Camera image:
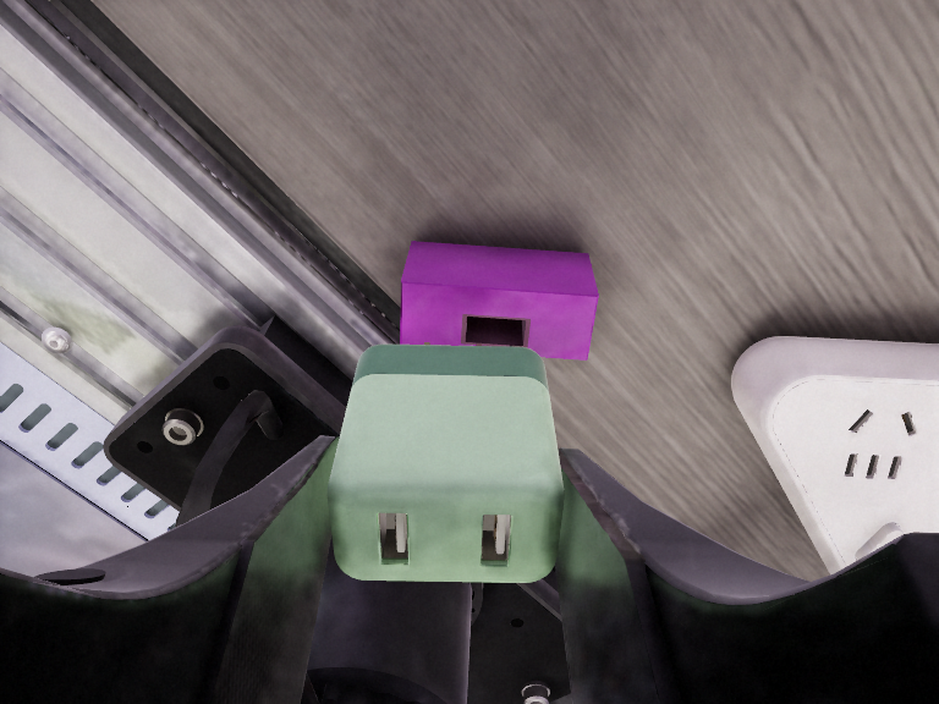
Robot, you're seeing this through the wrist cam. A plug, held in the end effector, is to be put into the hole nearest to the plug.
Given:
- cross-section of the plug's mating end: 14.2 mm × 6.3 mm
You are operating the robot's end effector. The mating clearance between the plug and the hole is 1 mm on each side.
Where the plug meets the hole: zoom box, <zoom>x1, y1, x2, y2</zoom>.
<zoom>360, 250, 630, 520</zoom>
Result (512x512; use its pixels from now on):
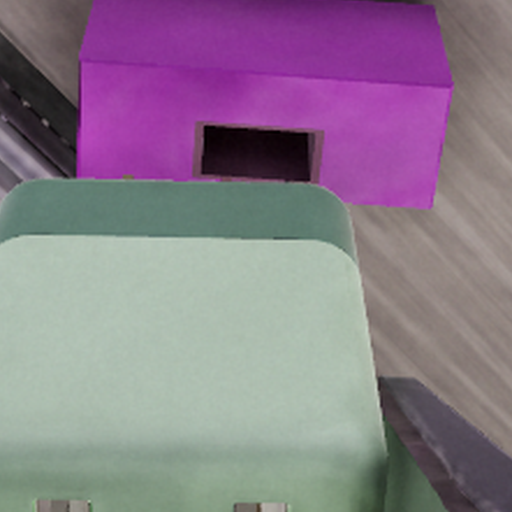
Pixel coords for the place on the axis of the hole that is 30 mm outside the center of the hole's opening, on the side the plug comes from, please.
[255, 274]
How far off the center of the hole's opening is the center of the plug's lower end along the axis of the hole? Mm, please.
20 mm
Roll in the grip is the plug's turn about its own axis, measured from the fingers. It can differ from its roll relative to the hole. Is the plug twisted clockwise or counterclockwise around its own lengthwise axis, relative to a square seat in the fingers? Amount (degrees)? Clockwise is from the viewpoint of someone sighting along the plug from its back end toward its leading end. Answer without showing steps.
0.1° clockwise
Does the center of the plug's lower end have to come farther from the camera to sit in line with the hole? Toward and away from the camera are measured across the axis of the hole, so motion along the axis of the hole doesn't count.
Yes
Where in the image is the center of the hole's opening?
[257, 154]
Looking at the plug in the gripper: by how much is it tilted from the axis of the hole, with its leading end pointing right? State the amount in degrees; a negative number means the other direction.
-2.0
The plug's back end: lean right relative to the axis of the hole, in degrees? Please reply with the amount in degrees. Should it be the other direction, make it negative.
2.0
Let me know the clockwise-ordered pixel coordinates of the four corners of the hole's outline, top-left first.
[203, 125], [316, 133], [310, 182], [200, 174]
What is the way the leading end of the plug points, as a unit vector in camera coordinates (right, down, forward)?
[0.00, -0.54, 0.84]
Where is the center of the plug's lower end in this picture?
[177, 192]
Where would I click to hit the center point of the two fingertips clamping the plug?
[169, 349]
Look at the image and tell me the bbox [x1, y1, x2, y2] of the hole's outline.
[200, 125, 316, 182]
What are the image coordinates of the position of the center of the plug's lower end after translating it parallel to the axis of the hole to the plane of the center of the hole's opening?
[185, 117]
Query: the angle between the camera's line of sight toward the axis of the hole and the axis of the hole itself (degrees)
30.5
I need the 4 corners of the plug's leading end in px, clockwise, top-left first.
[122, 170], [232, 173], [230, 213], [123, 211]
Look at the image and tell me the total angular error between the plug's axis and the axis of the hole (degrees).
2.1
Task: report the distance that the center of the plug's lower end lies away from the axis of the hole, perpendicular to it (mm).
12
